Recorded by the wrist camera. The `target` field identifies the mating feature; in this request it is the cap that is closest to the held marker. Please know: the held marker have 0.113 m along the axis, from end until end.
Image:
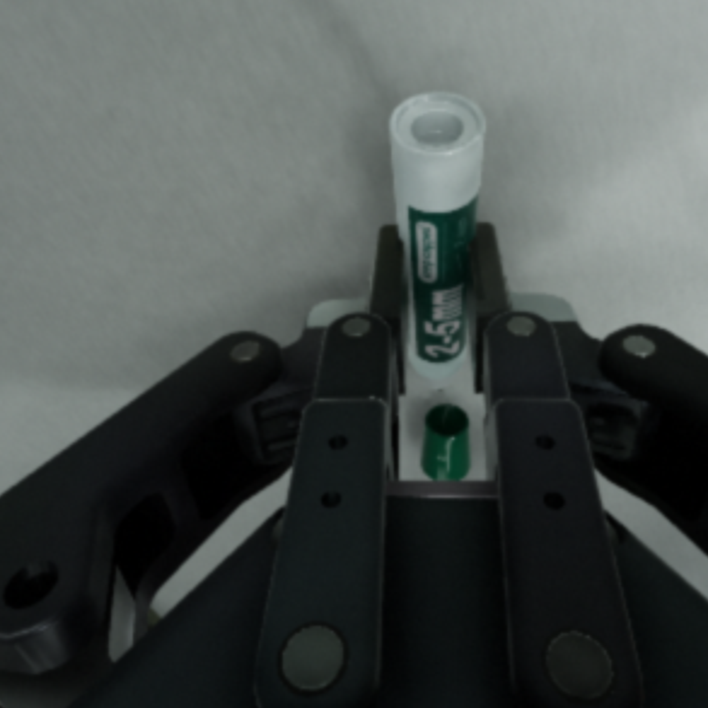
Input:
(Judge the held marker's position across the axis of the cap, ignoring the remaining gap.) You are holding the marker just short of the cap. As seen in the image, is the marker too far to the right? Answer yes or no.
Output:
No
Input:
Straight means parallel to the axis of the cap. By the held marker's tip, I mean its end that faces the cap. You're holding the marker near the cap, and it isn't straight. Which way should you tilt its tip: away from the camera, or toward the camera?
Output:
toward
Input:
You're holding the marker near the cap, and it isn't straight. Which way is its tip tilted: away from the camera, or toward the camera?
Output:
away
